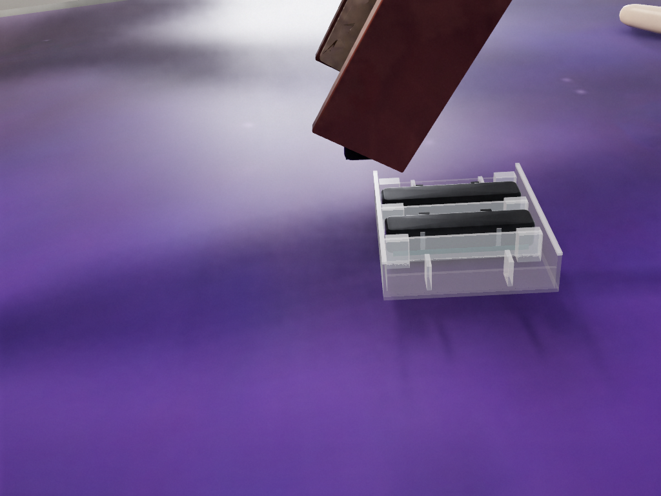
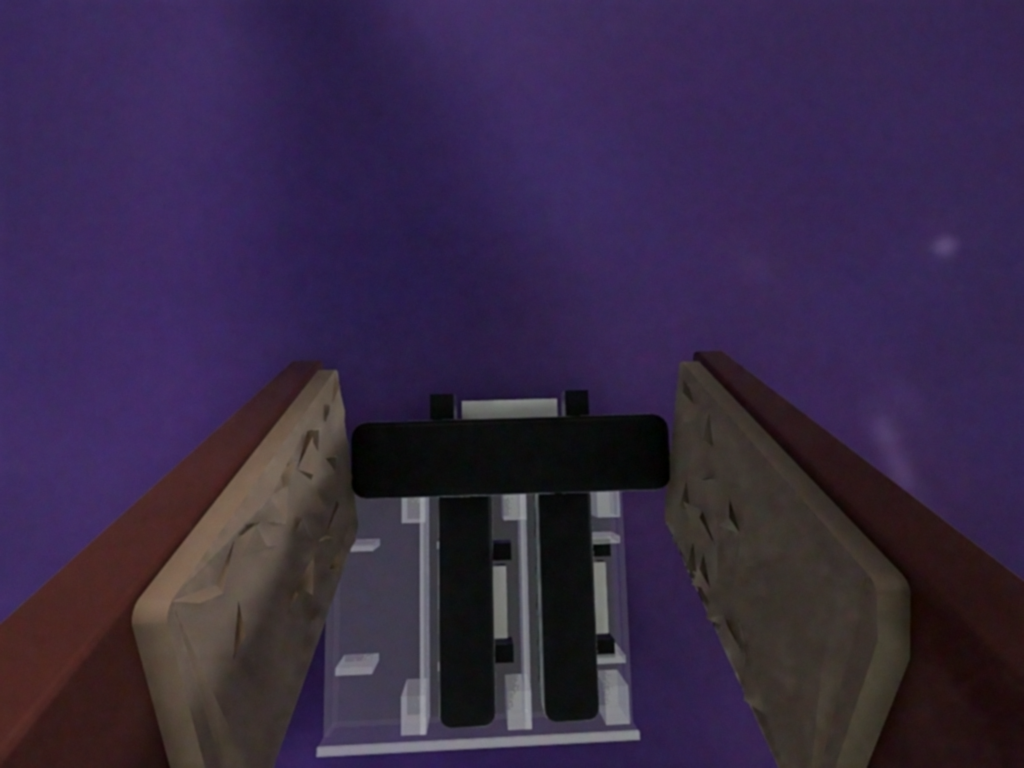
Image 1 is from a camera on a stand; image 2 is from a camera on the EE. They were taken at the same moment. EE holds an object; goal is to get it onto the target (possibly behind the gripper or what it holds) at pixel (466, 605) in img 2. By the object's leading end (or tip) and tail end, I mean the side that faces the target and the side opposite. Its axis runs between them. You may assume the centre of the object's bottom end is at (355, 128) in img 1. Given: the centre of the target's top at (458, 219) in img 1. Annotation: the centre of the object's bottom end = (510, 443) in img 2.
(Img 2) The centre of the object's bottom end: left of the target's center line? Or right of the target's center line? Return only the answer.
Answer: Right
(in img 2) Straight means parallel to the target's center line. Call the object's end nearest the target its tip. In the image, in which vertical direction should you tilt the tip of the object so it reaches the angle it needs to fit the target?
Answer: Down
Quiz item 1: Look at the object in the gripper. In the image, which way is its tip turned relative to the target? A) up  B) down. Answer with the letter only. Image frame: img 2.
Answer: A
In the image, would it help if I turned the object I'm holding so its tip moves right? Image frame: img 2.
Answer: No
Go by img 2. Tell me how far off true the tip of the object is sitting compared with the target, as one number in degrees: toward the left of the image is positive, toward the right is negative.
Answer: -3°
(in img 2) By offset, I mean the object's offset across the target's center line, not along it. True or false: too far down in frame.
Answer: False
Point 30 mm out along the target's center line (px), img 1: (461, 113)
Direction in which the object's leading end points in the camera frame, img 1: [0.04, 0.84, 0.55]
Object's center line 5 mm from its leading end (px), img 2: (510, 443)
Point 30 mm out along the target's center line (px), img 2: (462, 664)
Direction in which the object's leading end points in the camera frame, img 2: [-0.01, 0.11, 0.99]
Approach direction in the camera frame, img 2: [-0.06, 0.14, 0.99]
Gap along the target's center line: 25.0 mm
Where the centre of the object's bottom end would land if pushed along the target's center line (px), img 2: (502, 448)
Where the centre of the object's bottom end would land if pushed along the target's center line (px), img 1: (359, 213)
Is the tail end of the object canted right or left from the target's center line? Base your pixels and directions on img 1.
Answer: Right
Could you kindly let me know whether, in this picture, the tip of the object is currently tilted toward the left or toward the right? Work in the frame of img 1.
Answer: The tip is tilted toward the left.
